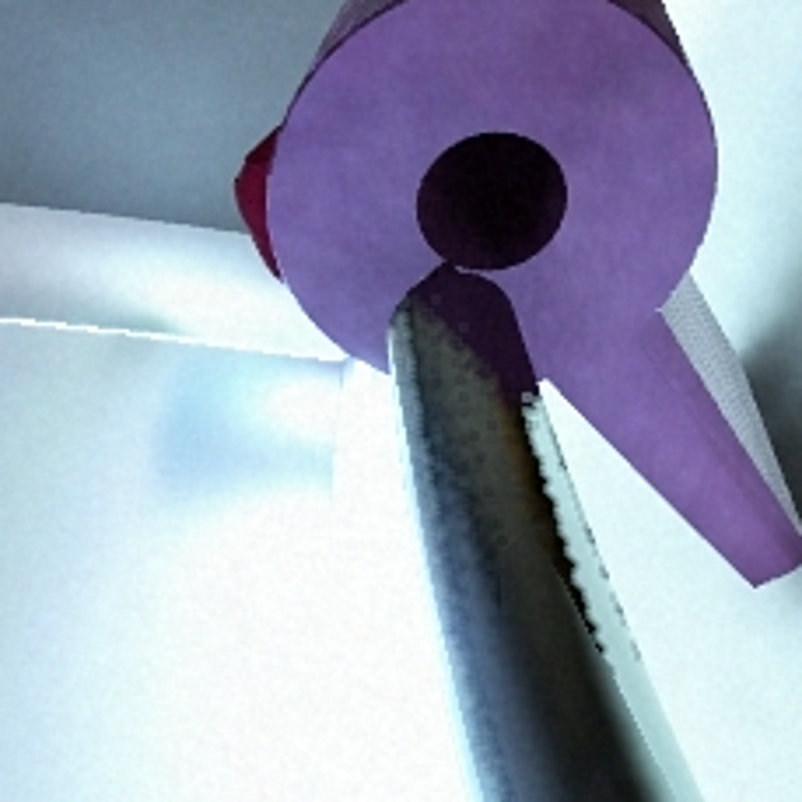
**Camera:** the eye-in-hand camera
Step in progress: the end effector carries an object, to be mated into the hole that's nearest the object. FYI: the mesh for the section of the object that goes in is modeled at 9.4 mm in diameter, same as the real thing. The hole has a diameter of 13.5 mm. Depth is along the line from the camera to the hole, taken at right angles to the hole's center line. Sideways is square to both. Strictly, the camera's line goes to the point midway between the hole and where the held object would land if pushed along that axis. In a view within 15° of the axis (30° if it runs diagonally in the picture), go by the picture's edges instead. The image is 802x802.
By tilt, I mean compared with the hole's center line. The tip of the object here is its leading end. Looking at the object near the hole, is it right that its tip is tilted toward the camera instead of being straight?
No

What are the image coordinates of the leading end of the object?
x=440, y=269

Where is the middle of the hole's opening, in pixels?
x=491, y=203

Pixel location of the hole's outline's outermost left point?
x=415, y=205

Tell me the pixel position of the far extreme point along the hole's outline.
x=487, y=271

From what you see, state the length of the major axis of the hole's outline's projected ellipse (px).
153

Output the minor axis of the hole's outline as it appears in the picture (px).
136

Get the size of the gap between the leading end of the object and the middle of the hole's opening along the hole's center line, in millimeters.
9.6

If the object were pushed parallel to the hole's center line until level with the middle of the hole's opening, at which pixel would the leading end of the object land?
x=444, y=215

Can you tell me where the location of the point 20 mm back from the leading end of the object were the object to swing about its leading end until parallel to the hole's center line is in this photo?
x=433, y=424
